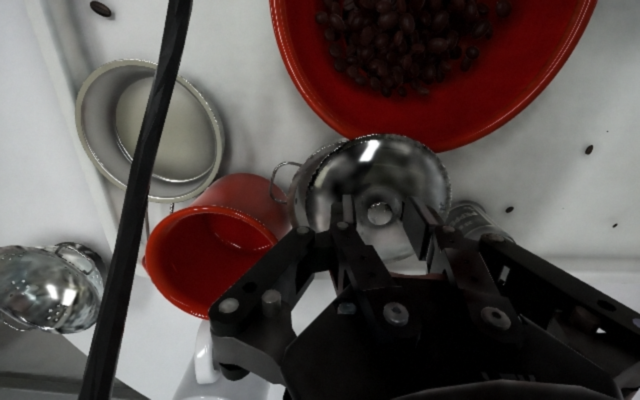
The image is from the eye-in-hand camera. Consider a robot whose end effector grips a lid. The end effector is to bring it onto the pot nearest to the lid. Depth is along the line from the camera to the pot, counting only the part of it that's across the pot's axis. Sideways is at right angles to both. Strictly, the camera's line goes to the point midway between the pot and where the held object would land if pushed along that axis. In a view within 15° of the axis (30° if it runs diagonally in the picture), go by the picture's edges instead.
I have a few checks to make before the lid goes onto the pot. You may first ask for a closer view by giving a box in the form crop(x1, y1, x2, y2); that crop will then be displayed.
crop(240, 30, 520, 310)
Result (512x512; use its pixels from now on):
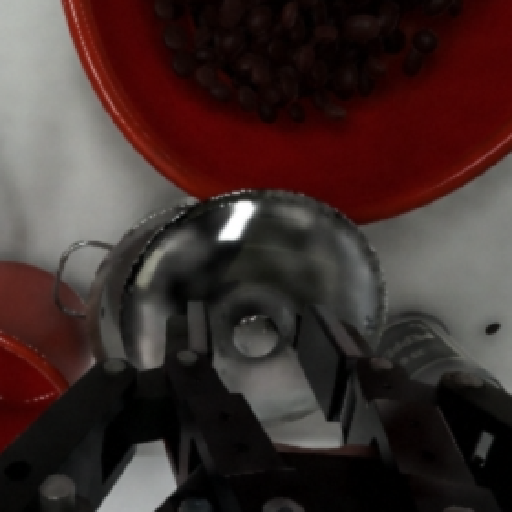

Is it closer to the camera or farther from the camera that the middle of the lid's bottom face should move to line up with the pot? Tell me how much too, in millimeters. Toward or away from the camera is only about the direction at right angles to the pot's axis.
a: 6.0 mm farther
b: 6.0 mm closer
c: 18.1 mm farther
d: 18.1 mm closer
a

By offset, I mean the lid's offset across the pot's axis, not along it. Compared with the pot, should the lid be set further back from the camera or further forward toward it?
Further back

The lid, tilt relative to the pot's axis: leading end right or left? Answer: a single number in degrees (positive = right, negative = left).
2
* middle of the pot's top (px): [208, 323]
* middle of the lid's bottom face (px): [250, 321]
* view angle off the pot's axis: 26 degrees
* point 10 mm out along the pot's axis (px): [211, 334]
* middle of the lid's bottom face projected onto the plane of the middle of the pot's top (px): [240, 298]
